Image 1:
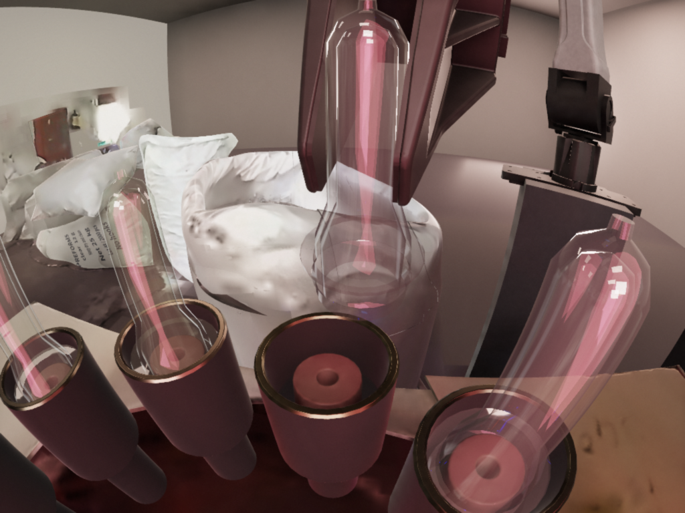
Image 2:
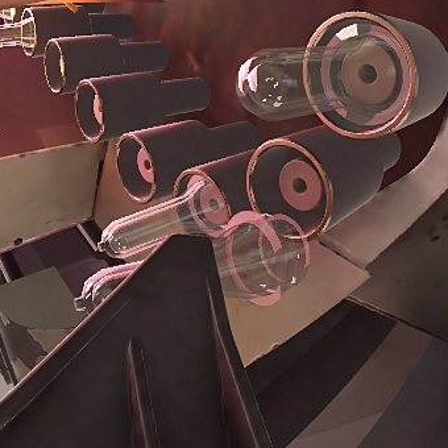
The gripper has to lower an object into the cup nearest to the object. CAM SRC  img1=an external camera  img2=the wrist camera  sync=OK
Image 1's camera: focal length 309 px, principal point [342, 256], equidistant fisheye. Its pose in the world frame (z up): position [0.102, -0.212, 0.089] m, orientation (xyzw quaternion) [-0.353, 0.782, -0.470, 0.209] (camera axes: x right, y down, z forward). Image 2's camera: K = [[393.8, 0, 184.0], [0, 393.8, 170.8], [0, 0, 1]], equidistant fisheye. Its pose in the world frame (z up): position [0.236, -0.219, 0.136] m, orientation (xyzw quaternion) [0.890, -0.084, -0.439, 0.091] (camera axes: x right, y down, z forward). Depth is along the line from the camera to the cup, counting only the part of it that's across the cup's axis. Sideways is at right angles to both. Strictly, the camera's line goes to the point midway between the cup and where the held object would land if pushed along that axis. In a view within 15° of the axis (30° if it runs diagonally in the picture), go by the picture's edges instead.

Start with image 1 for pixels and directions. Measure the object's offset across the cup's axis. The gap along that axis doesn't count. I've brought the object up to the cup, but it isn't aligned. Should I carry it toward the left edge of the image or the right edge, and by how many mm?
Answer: The left edge, 9.3 mm

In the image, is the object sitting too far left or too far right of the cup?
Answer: Right

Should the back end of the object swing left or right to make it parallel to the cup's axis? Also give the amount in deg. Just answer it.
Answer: Right, 1°

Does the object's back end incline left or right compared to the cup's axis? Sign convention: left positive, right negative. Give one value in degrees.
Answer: 1

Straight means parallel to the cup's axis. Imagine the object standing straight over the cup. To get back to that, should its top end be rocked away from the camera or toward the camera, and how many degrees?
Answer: Away from the camera, 11 degrees.

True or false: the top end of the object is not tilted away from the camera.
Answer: True

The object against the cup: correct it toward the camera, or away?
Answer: toward the camera

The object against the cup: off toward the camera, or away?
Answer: away
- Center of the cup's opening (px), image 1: [326, 355]
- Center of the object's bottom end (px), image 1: [361, 286]
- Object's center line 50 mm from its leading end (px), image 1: [367, 99]
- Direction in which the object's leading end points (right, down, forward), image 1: [0.01, 0.77, 0.63]
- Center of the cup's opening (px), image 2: [285, 192]
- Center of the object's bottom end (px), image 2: [282, 250]
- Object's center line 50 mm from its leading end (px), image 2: [146, 288]
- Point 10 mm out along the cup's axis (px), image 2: [268, 200]
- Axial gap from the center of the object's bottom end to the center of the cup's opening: 12.7 mm
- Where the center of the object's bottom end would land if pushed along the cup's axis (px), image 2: [303, 237]
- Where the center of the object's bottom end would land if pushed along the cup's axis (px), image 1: [359, 320]

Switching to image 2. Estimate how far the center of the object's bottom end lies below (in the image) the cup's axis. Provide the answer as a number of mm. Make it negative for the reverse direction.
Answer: 17.3

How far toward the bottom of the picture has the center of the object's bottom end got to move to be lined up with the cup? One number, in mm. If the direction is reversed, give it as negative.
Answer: -17.3

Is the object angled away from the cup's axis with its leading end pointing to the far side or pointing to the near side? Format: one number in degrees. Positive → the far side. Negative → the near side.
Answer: -4

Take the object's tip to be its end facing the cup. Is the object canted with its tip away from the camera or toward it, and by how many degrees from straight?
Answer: Tip toward the camera, 4°

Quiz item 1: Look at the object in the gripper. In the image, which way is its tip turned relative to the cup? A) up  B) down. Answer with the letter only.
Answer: B

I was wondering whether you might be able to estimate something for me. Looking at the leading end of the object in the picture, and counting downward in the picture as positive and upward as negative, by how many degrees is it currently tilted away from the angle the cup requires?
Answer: +10°
